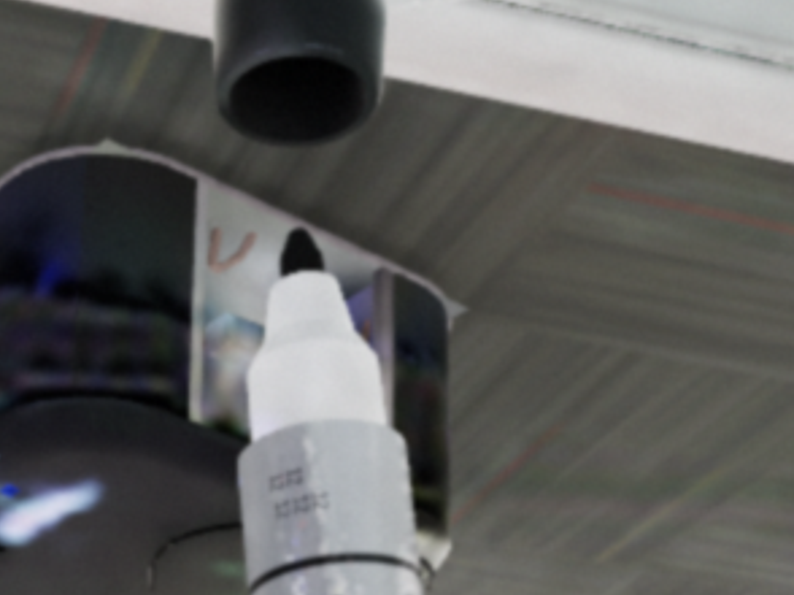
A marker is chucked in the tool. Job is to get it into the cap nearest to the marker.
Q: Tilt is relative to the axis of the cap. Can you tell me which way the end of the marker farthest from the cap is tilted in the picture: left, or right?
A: Right

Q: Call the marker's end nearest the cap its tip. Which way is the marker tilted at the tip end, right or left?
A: Left

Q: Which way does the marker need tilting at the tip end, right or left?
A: Right

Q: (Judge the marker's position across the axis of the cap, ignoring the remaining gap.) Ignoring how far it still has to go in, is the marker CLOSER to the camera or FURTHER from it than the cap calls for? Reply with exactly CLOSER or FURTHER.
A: FURTHER

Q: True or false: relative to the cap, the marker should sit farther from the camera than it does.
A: False

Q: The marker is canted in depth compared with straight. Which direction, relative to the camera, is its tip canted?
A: Toward the camera

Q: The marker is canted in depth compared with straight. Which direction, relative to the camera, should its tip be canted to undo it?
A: Away from the camera
